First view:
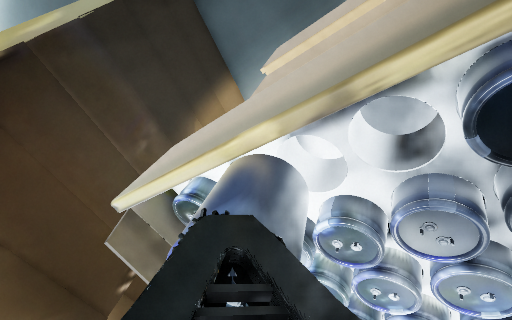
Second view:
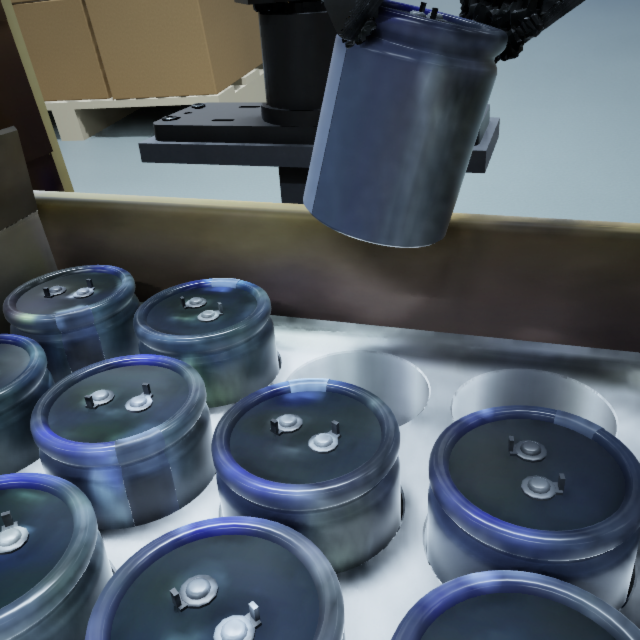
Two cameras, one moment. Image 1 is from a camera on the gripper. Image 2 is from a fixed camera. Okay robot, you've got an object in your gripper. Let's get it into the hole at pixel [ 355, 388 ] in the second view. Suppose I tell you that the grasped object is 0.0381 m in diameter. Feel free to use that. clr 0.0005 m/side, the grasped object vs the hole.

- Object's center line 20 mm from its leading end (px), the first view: (252, 222)
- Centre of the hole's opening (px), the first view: (310, 166)

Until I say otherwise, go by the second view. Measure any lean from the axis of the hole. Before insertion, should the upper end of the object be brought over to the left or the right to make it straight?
left
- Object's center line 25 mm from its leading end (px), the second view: (398, 123)

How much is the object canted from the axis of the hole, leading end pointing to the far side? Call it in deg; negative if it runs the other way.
0
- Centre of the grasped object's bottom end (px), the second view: (373, 217)
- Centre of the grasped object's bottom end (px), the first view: (264, 193)
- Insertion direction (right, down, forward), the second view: [0.06, 0.88, 0.48]
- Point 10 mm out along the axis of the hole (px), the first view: (304, 177)
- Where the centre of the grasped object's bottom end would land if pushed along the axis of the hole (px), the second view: (376, 355)

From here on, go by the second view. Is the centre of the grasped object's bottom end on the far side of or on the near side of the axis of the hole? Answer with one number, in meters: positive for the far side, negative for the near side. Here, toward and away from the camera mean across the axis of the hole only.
0.0168

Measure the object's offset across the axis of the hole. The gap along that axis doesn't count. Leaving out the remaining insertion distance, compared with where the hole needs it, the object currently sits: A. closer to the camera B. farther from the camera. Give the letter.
B
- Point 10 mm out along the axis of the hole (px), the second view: (354, 357)
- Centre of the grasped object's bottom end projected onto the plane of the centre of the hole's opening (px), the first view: (294, 139)
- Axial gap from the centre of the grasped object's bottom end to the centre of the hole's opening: 0.0424 m

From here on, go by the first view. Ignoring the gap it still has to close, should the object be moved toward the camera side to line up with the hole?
No

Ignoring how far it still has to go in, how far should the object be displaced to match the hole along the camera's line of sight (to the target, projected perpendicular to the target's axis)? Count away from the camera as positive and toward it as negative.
+11.6 mm
